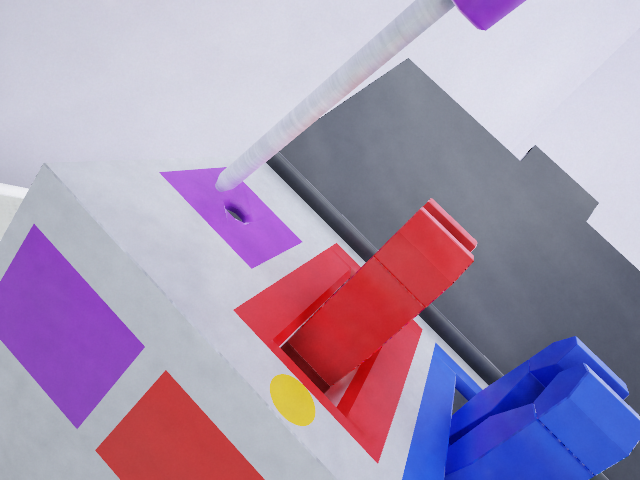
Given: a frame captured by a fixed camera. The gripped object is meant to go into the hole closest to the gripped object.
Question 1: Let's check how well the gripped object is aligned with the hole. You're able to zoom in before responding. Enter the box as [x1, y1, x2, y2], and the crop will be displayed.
[120, 60, 330, 270]
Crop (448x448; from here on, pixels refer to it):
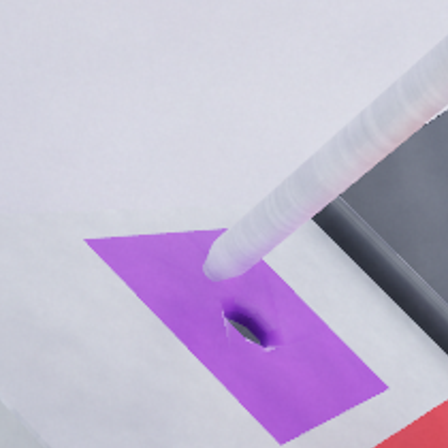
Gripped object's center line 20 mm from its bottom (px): (313,185)
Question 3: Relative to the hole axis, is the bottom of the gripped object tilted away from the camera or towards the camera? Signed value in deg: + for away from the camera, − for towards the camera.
19.8
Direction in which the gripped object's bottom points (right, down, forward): [-0.68, 0.40, 0.61]
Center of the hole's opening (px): (252,321)
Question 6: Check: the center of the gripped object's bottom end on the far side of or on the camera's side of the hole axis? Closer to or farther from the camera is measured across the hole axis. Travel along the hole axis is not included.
Camera's side
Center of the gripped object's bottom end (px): (211,272)
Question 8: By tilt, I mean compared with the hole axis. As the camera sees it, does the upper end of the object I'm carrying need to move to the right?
No
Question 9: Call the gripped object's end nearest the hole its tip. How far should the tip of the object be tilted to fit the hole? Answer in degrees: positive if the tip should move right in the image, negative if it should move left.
+9.1°
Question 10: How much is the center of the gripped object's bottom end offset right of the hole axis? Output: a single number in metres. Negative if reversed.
-0.0077
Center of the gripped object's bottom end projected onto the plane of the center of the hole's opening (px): (186,305)
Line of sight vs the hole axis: 64.8°
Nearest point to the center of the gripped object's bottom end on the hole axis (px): (277,291)
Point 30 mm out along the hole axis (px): (394,145)
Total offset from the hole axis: 0.0109 m
